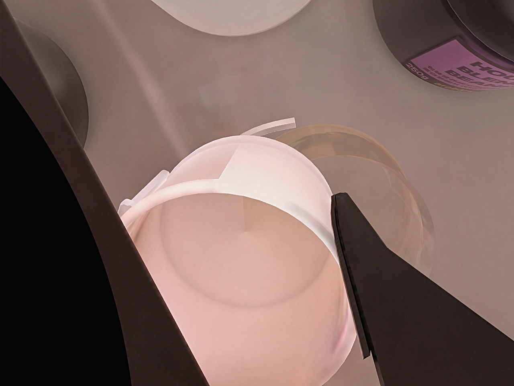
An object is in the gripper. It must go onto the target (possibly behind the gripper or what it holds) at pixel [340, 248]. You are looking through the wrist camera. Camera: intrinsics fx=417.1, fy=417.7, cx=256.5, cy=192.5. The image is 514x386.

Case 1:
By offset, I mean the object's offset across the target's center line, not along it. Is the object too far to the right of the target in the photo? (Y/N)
N
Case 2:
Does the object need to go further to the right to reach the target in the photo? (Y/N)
Y
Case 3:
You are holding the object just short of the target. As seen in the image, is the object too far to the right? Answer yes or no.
No
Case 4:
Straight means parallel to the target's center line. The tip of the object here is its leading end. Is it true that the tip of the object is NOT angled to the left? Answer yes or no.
yes
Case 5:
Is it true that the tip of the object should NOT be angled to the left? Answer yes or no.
no
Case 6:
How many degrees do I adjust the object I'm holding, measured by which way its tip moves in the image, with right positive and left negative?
-4°
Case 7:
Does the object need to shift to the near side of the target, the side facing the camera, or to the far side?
far
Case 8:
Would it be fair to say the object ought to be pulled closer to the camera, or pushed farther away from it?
pushed
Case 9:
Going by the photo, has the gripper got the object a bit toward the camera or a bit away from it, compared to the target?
A bit toward the camera, 18 mm.
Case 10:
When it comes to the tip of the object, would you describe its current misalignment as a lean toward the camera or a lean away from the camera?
Toward
